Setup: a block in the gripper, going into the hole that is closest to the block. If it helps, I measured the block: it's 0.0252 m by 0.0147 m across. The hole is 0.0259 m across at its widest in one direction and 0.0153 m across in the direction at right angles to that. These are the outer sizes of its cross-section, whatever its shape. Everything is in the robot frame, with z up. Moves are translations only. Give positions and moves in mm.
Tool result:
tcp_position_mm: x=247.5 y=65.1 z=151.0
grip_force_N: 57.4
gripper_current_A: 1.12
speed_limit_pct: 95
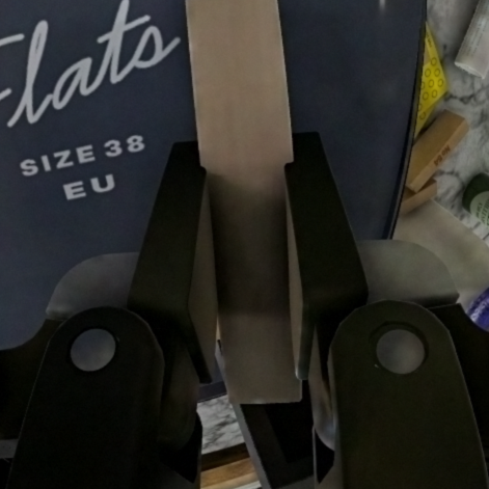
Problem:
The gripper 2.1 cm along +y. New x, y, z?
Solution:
x=247.5 y=86.1 z=151.0
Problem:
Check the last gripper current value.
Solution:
1.12 A
